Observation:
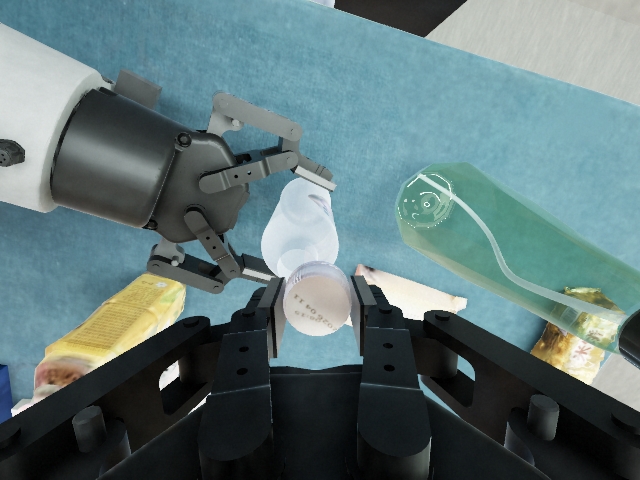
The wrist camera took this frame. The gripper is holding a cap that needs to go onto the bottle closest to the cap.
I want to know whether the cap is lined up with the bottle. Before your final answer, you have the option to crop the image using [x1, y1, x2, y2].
[250, 220, 370, 340]
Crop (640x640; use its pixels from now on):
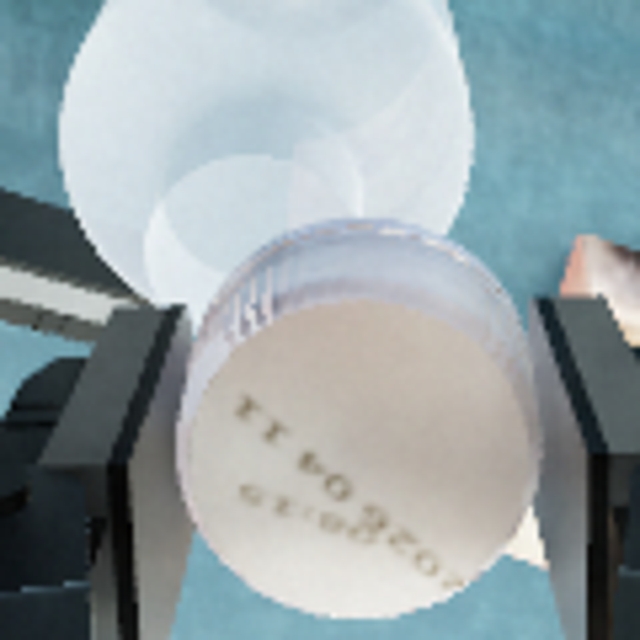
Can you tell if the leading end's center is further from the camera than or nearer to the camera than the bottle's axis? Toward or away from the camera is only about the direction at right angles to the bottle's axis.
Nearer
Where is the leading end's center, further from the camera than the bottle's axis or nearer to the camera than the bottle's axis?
Nearer
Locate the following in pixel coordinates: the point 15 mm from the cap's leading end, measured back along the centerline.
(361, 444)
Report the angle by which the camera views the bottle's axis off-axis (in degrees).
25°
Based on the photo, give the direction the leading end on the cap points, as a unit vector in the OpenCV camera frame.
[-0.01, -0.21, 0.98]
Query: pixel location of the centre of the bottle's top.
(253, 255)
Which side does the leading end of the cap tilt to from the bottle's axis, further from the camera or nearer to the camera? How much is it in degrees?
Further, 7°
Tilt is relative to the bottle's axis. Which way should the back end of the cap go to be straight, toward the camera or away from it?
Away from the camera, by 7°.
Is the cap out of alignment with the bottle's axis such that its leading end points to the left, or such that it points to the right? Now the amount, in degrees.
Right, 1°
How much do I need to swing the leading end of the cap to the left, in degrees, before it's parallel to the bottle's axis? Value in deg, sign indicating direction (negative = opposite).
1
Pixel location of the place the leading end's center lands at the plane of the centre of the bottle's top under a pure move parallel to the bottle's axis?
(355, 240)
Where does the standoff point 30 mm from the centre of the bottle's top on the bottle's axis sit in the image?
(239, 382)
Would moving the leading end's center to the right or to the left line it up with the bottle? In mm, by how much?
Left, 12 mm
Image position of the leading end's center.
(360, 379)
